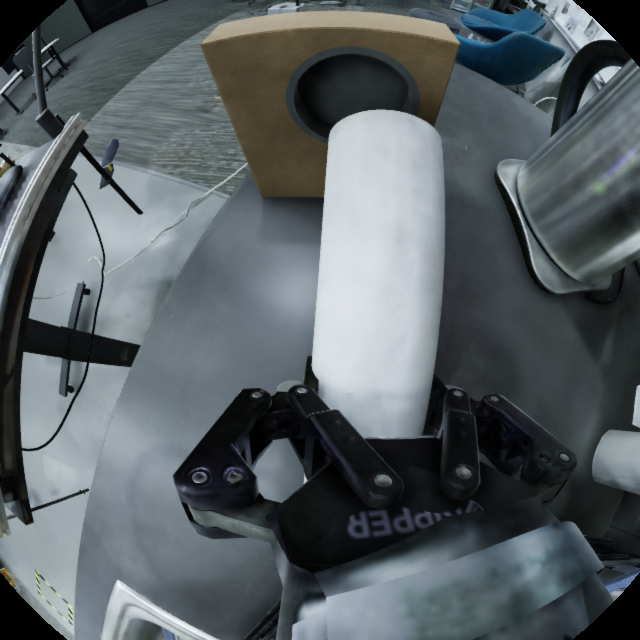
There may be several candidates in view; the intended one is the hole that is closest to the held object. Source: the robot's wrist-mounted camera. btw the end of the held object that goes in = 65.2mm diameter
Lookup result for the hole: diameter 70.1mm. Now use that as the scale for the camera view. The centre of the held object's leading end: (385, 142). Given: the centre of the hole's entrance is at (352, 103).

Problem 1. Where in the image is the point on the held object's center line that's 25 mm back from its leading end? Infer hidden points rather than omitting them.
(384, 179)

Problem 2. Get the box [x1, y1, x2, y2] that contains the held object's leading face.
[328, 108, 441, 167]

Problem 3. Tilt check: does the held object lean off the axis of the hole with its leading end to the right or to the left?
right

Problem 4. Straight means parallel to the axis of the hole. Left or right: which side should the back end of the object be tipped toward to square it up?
Right

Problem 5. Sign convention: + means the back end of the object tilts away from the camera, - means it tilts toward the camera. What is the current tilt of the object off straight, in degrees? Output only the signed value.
+15

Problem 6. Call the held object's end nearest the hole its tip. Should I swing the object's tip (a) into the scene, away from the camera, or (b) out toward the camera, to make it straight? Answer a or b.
a

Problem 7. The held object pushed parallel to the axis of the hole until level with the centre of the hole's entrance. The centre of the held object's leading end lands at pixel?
(383, 119)

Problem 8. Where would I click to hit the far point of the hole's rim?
(356, 143)

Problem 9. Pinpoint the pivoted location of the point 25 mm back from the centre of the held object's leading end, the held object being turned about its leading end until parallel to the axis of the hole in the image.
(387, 173)

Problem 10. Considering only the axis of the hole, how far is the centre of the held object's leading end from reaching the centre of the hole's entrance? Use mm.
23 mm

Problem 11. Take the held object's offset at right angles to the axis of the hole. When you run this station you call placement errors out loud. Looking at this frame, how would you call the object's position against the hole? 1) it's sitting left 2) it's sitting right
2

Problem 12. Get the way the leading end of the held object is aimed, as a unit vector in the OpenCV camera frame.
[0.07, -0.99, -0.08]

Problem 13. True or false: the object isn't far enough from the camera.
False

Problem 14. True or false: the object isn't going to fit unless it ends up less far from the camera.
True
